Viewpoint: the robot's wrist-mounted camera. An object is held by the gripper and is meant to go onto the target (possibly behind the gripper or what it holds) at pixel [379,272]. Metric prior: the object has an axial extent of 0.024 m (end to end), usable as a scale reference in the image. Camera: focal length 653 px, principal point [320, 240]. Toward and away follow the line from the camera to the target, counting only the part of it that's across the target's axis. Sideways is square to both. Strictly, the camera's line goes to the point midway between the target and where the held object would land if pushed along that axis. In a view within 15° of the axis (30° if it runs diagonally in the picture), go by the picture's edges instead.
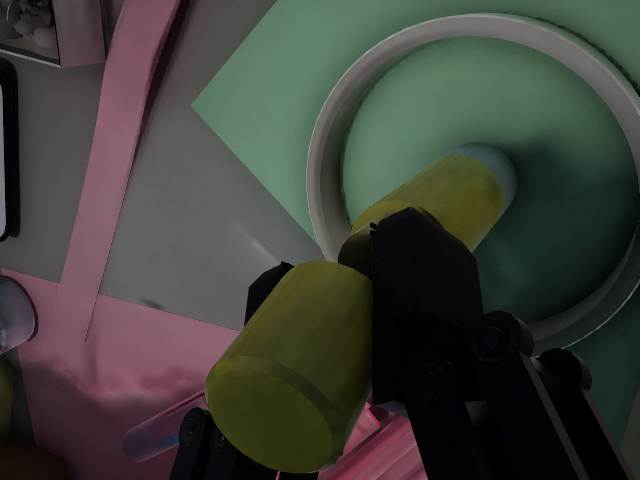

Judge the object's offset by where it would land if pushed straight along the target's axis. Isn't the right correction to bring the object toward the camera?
Yes

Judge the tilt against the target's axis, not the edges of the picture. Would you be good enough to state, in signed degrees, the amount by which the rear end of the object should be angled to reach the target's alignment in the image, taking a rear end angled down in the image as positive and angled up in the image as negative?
-10.3°

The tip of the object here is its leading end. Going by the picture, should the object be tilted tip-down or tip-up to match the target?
tip-down
